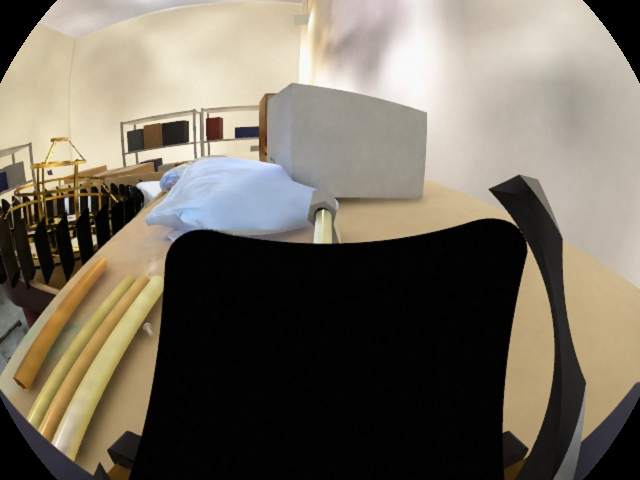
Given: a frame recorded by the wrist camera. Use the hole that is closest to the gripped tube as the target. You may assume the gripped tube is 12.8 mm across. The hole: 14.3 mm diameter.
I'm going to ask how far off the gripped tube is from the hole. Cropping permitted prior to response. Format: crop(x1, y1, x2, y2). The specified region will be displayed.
crop(250, 170, 350, 270)
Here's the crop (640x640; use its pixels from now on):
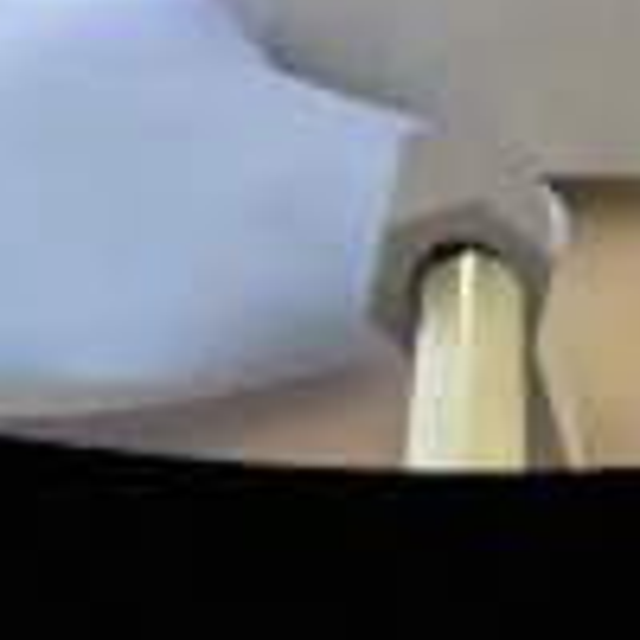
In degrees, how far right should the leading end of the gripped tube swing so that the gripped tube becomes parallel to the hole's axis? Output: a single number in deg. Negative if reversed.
-0.6
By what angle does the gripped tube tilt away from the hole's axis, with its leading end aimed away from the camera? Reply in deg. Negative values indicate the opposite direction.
-9.1
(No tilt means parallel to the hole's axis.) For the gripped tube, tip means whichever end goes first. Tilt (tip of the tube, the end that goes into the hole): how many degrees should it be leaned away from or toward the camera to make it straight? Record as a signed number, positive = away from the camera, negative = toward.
9.1°
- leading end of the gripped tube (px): [472, 298]
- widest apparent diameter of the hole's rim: 109 px
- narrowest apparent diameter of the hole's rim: 103 px
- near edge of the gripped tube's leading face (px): [473, 254]
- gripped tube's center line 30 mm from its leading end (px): [466, 422]
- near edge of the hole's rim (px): [461, 239]
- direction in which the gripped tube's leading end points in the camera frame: [0.03, -0.55, 0.83]
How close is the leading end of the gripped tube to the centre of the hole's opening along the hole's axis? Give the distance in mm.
Unclear at this size: probably 0 to 12 mm. A closer look would help.
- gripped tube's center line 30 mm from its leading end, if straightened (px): [470, 385]
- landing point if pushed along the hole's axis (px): [472, 293]
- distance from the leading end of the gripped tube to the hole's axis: 1.6 mm
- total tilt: 9.2°
